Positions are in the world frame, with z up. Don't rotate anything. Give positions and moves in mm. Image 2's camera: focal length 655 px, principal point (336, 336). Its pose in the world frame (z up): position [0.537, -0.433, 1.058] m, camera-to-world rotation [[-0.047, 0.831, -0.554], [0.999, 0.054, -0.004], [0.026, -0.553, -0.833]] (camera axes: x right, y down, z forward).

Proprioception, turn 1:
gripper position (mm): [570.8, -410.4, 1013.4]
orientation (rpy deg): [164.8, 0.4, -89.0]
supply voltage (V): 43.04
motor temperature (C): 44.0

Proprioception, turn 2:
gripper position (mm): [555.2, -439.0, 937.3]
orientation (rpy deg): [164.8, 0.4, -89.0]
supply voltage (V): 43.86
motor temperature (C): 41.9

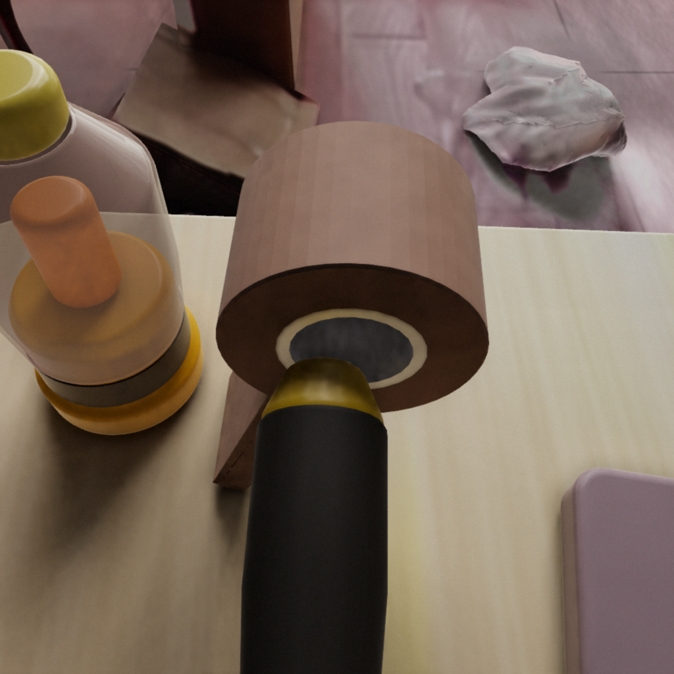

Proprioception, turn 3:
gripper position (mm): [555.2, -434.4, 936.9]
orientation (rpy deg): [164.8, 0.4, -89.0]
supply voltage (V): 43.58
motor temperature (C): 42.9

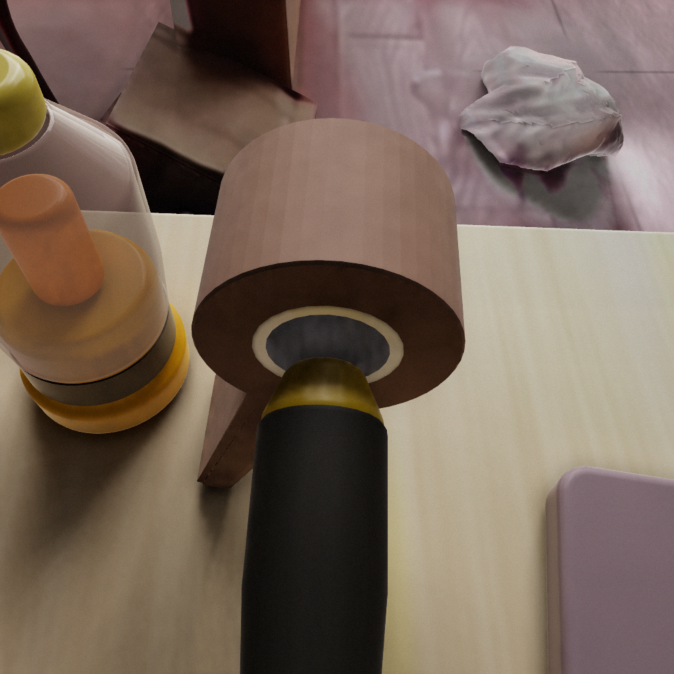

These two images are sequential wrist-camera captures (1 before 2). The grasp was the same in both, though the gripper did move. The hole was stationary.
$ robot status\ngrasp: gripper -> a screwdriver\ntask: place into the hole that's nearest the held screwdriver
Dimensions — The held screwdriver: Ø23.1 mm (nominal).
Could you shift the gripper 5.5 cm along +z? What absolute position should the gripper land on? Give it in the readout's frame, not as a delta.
[555.2, -434.4, 991.9]
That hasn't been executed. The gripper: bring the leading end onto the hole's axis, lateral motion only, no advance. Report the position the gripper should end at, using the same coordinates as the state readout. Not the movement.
[555.2, -434.2, 934.0]
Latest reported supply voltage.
43.58 V
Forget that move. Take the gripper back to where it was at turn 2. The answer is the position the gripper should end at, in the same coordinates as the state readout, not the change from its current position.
[555.2, -439.0, 937.3]
